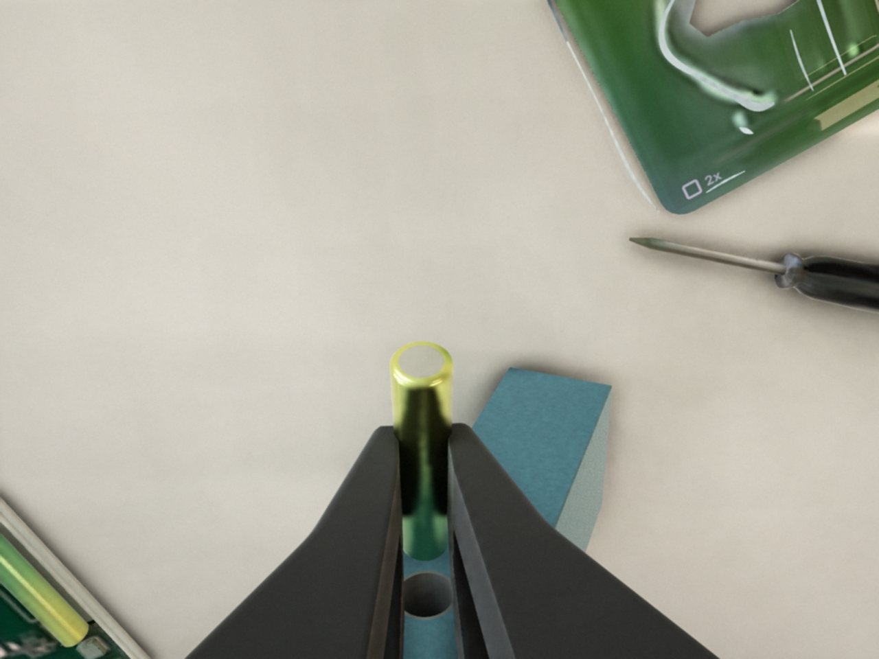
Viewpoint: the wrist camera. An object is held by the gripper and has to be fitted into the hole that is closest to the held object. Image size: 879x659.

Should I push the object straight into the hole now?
Not yet. Tilt the object's tail end 15° away from the camera, pivoting on its leading end. Then push it straight in.
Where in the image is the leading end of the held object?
[425, 543]
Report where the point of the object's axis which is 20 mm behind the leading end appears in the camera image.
[423, 467]
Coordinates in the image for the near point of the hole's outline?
[427, 617]
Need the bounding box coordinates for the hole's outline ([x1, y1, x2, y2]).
[397, 573, 453, 617]
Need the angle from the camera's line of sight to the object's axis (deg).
31
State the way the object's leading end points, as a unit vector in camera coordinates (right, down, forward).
[0.00, 0.73, 0.69]
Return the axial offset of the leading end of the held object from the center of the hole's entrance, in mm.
11.8
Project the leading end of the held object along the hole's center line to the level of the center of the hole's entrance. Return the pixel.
[428, 596]
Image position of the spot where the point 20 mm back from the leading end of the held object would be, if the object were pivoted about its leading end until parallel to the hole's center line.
[419, 441]
